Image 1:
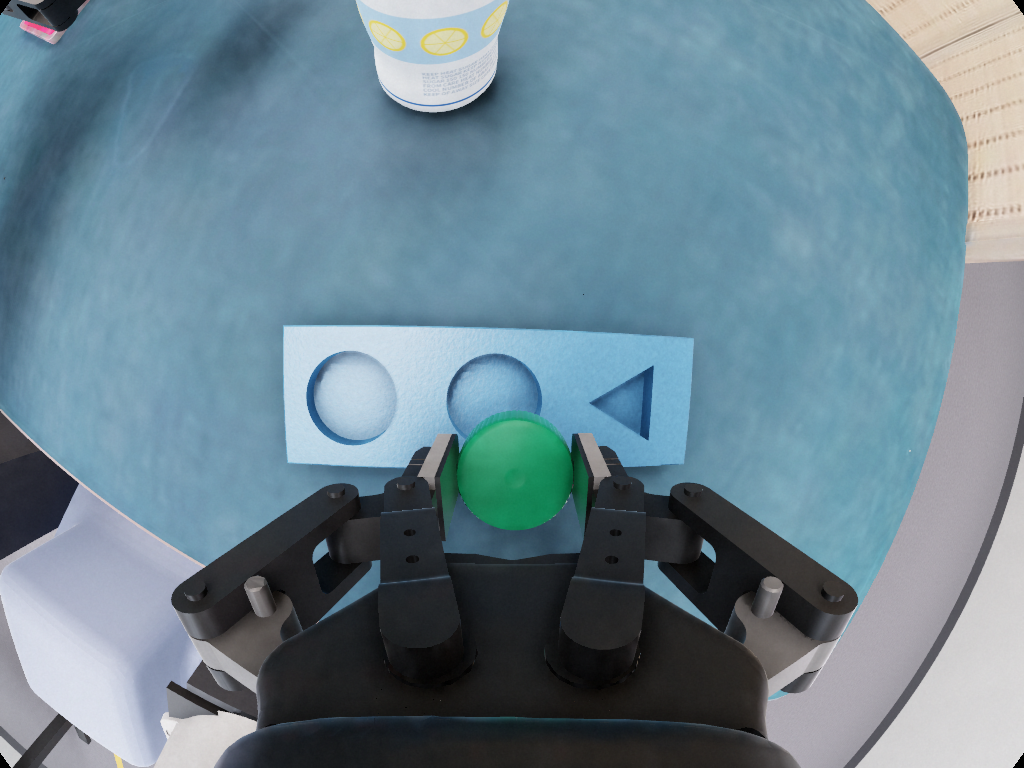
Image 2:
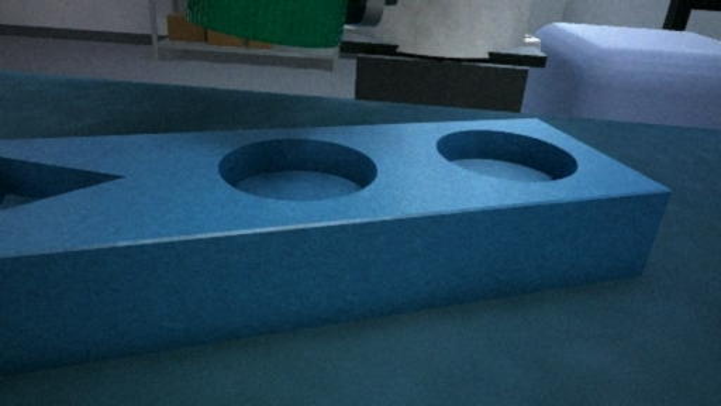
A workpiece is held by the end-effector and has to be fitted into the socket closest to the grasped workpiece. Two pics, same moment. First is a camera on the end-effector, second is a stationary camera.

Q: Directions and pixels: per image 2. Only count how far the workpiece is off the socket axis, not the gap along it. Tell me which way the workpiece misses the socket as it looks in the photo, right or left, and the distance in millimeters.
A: Left, 9.0 millimeters
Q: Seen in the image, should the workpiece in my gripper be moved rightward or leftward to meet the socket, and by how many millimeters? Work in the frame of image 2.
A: Rightward, 9.0 mm
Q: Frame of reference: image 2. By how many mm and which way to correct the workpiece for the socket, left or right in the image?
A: 9.0 mm right
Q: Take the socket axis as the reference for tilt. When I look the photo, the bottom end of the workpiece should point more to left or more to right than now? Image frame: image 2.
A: right
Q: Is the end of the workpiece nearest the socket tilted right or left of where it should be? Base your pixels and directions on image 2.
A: left
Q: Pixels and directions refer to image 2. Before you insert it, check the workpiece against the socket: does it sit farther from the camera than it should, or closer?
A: Farther
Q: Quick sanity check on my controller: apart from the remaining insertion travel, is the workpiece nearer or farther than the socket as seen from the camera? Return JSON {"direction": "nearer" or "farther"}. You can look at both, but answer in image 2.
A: {"direction": "farther"}
